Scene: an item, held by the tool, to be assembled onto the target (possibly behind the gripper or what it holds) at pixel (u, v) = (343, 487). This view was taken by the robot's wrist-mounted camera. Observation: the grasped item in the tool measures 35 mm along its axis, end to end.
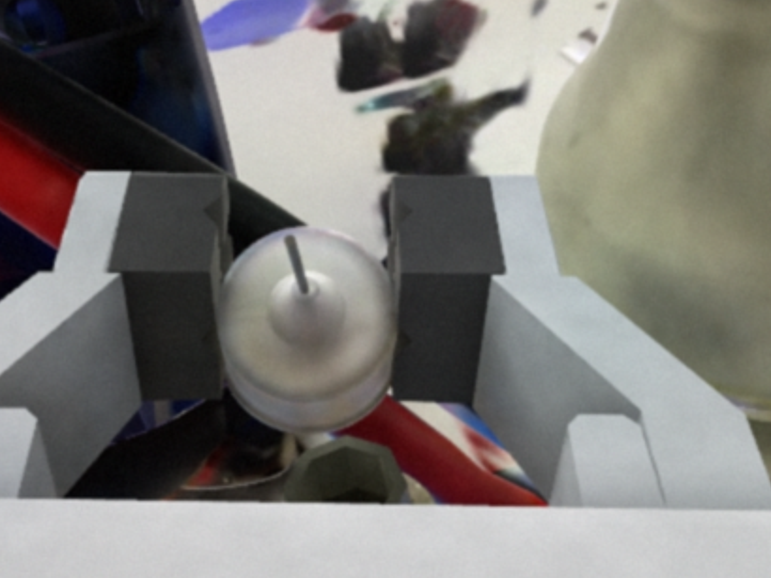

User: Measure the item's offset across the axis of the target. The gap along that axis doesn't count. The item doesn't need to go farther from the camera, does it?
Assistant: No, it doesn't.
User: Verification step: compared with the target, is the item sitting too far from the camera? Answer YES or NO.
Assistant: YES
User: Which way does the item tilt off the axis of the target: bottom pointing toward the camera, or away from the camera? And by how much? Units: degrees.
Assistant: Away, 28.9°
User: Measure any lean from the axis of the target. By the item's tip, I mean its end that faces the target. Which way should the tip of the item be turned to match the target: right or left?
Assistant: Right
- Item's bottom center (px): (309, 342)
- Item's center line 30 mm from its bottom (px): (302, 251)
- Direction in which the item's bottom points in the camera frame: [0.03, 0.35, 0.94]
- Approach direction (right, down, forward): [0.18, 0.73, 0.66]
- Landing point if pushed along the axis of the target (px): (330, 422)
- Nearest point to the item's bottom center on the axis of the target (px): (322, 407)
